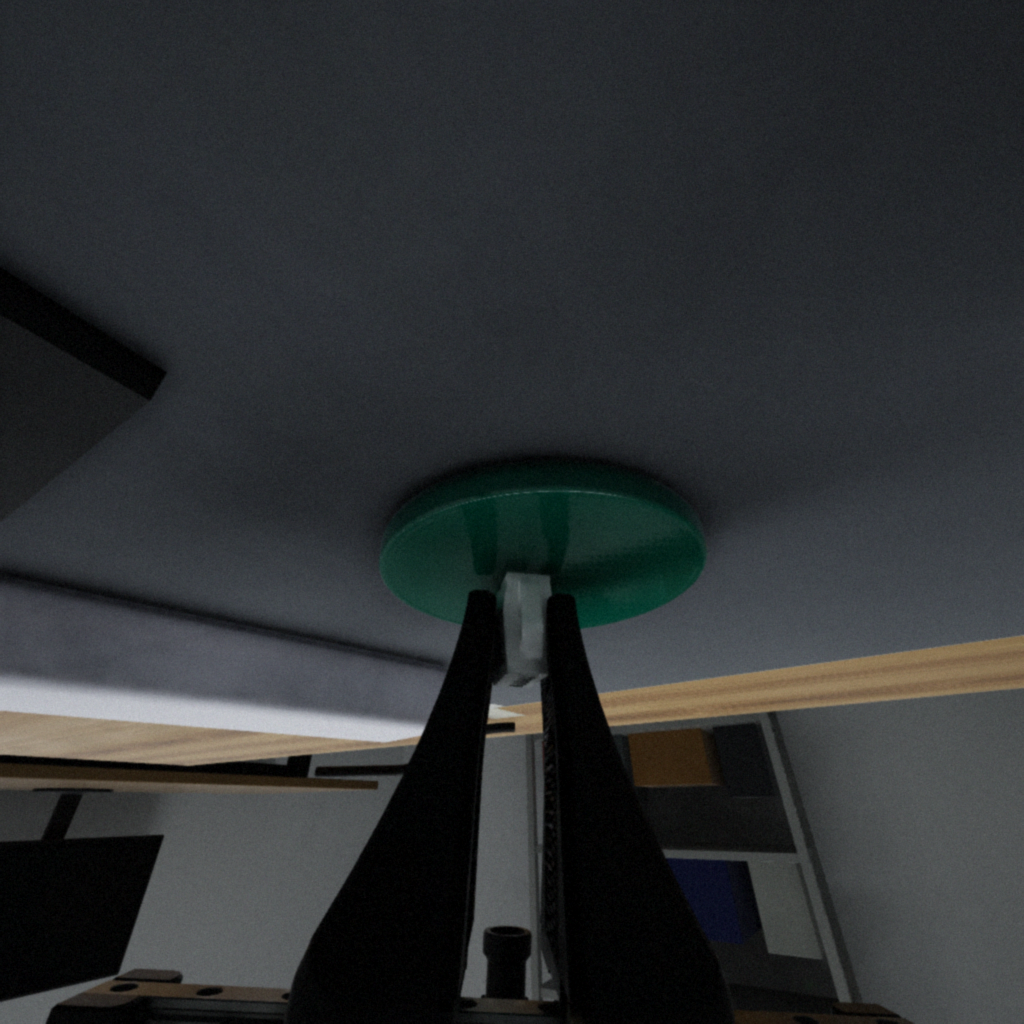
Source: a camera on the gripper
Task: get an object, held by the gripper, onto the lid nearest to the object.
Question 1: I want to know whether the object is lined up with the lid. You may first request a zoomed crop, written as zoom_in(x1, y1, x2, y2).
zoom_in(170, 260, 790, 880)
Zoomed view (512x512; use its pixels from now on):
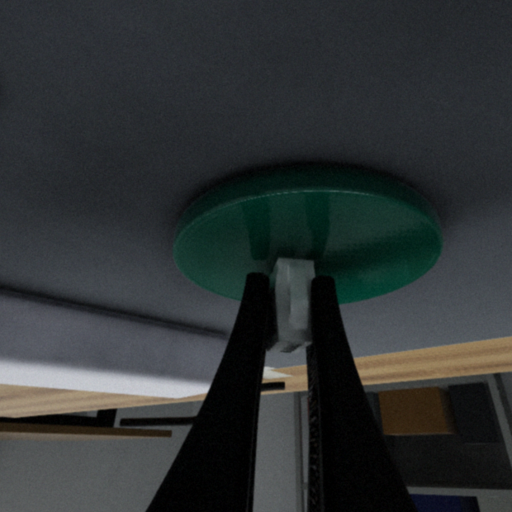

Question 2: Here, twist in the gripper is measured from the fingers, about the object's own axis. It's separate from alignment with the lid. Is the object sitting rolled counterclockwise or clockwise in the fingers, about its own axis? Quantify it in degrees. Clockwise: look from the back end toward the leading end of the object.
9° clockwise

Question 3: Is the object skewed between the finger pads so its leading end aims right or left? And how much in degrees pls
3° left

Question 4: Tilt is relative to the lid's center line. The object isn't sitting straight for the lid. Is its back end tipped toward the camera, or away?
Away
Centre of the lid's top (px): x=306, y=265
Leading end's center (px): x=288, y=270
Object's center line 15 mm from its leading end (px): x=289, y=316
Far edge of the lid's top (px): x=305, y=307
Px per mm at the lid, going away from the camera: 1.3
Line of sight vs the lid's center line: 66°
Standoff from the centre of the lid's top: 1.4 mm
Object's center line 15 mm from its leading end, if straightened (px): x=289, y=315
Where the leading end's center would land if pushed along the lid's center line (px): x=288, y=266
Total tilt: 5°
